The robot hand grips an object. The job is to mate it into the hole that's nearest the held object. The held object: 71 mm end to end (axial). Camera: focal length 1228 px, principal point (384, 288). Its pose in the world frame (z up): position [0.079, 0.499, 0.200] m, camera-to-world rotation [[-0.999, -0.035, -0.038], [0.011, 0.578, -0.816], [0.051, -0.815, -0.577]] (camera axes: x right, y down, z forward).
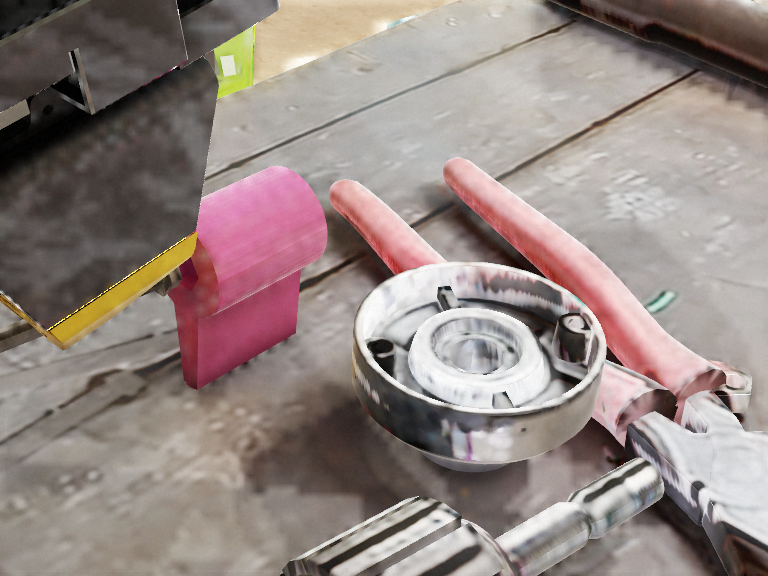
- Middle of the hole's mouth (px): (182, 268)
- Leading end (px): (173, 272)
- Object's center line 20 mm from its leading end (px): (101, 300)
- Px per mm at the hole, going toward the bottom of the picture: 4.3
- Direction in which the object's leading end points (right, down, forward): [0.67, -0.32, 0.66]
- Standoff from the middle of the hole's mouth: 2.5 mm
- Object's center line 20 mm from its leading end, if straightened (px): (102, 307)
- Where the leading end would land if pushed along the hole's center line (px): (181, 268)

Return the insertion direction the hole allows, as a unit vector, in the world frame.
[-0.69, -0.72, 0.00]

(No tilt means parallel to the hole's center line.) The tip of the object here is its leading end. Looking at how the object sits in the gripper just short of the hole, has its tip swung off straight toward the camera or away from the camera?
Its tip has swung 3° away from the camera.

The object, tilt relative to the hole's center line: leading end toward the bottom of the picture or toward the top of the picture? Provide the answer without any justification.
Down

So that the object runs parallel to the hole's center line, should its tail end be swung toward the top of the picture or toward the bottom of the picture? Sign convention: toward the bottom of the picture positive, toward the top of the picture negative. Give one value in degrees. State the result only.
+4

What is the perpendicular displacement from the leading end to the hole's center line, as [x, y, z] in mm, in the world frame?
[-0.3, 0.3, 0.3]

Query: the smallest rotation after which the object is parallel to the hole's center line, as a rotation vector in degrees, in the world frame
[-4, 3, 0]

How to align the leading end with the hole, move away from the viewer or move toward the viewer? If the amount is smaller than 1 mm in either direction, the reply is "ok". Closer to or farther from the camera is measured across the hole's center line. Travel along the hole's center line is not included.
ok
